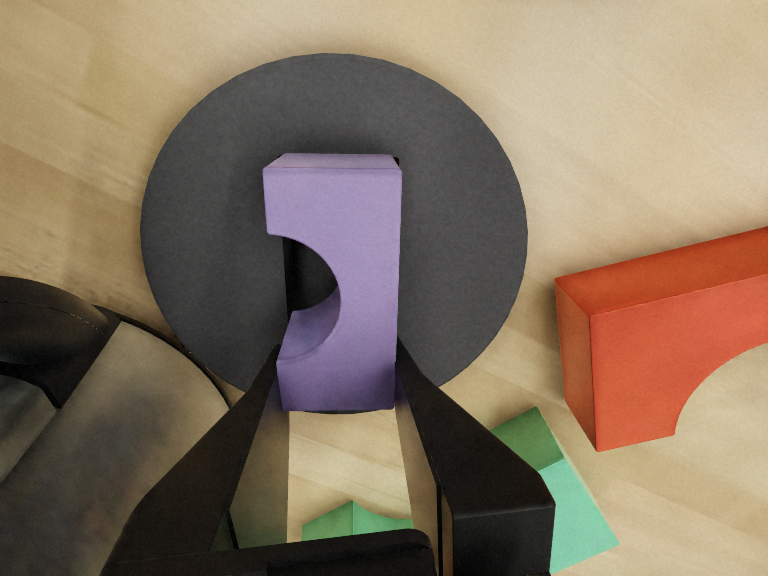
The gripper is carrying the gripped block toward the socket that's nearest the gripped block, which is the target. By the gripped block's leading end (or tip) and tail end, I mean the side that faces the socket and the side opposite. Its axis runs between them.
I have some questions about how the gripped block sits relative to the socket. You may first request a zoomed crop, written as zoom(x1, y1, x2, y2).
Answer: zoom(100, 0, 510, 410)
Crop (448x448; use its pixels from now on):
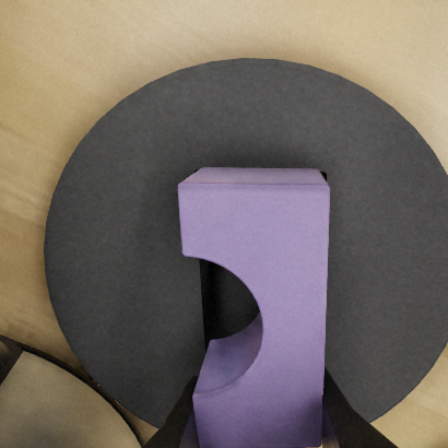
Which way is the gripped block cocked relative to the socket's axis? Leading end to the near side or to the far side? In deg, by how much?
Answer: 4 degrees to the far side
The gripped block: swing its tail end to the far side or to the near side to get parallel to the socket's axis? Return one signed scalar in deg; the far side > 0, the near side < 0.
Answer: 4
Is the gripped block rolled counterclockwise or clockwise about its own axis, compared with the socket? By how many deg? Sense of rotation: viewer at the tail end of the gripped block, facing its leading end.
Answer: 0 degrees
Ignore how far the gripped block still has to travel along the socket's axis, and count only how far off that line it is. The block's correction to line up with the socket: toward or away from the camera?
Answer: Away
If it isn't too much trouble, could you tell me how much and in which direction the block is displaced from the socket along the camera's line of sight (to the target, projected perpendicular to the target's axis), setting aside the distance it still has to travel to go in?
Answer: 3.6 mm toward the camera
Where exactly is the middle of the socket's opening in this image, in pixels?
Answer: (262, 290)
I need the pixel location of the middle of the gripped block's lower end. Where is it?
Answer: (262, 285)
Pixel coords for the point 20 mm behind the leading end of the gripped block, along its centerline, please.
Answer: (259, 307)
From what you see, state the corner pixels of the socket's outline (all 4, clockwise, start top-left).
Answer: (193, 169), (327, 171), (317, 388), (207, 389)
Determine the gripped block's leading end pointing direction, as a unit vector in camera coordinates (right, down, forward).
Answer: [-0.05, -0.36, 0.93]
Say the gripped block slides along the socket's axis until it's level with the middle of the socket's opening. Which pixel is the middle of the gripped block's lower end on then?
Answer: (262, 280)
